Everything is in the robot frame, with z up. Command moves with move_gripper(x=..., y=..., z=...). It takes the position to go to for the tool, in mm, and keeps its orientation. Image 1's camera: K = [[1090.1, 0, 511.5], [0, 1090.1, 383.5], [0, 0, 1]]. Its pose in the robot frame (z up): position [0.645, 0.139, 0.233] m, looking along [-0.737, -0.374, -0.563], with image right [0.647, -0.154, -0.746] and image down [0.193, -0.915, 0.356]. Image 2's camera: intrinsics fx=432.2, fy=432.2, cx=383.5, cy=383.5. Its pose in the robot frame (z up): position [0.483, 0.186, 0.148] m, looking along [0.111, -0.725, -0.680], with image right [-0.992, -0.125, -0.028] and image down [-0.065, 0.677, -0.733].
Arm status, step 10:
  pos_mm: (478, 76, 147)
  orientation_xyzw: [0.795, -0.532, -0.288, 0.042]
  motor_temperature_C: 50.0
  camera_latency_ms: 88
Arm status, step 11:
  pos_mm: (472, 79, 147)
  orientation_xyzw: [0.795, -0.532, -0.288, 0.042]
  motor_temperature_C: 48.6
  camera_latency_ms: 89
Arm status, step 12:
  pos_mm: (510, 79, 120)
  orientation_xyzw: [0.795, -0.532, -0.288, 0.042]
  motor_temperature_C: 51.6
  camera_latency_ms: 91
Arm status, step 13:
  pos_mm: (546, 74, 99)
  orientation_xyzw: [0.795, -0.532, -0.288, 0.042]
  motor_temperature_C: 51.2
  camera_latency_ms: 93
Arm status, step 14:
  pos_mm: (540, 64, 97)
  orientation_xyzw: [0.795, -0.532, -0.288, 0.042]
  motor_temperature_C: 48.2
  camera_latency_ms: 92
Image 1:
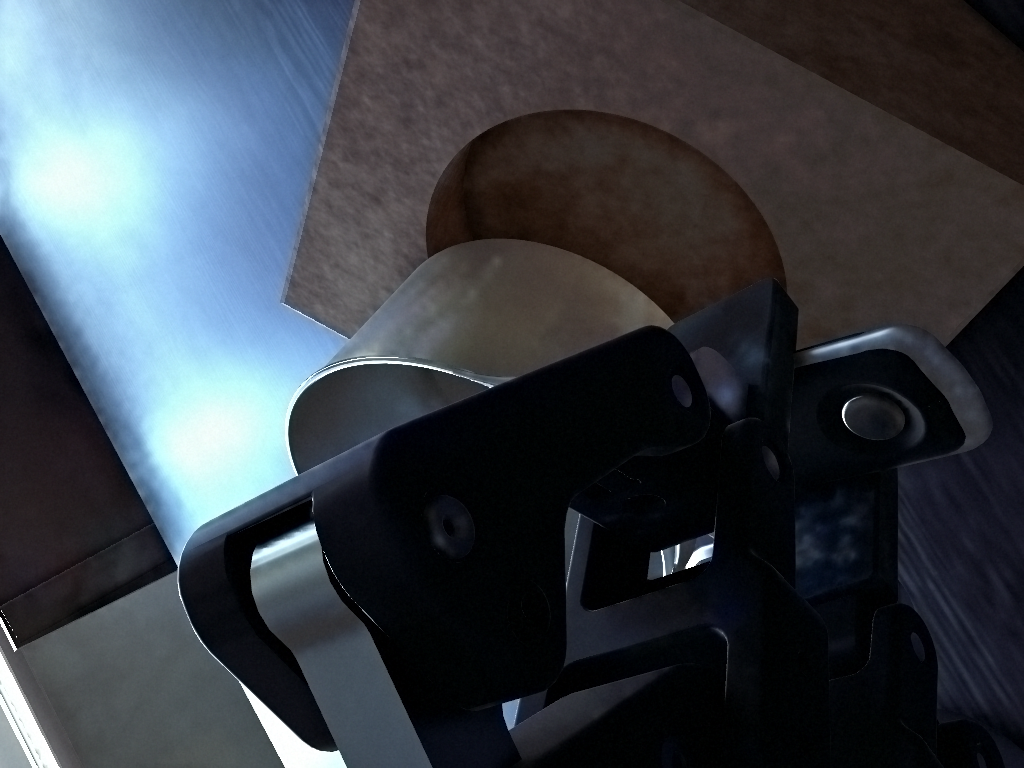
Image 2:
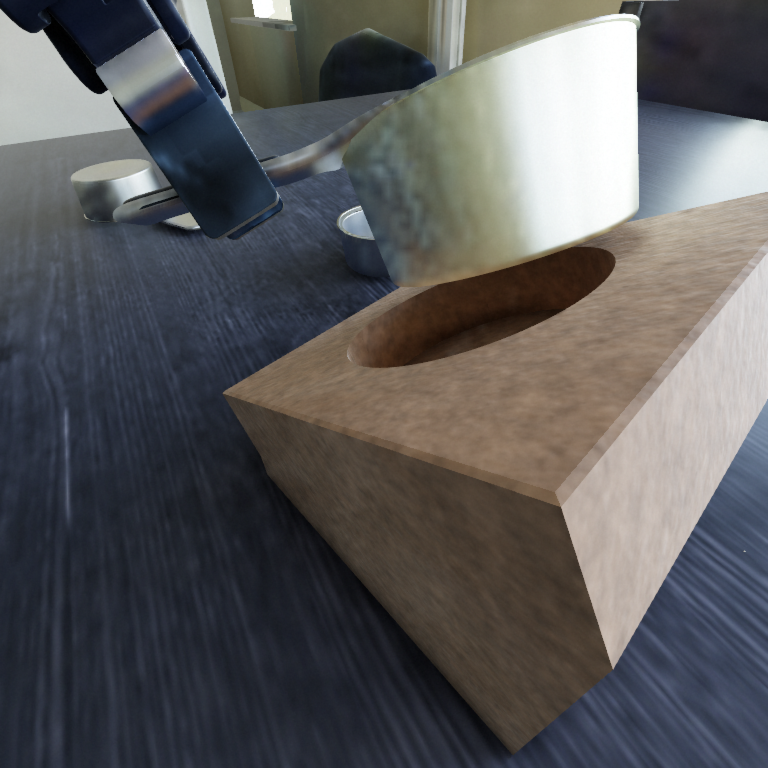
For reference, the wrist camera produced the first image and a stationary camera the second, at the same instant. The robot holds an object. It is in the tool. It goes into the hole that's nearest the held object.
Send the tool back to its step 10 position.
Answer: move_gripper(x=478, y=76, z=147)
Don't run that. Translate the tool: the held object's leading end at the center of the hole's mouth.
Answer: move_gripper(x=552, y=85, z=89)
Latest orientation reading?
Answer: [0.795, -0.532, -0.288, 0.042]
